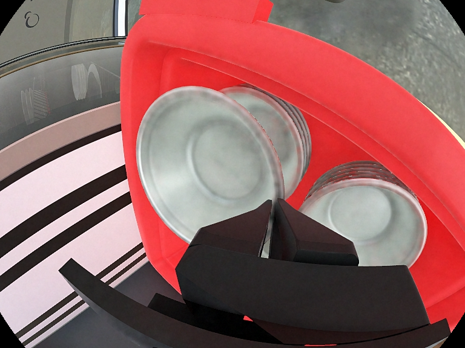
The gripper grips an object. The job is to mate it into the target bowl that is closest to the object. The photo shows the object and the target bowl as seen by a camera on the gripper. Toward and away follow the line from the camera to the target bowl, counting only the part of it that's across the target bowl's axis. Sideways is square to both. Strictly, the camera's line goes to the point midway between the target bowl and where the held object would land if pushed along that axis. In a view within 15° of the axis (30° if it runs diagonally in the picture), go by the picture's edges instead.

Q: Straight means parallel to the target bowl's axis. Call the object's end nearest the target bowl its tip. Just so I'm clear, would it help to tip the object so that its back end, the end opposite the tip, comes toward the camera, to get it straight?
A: No
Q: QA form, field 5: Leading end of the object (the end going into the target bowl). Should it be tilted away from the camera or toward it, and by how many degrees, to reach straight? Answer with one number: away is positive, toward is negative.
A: -9.5°
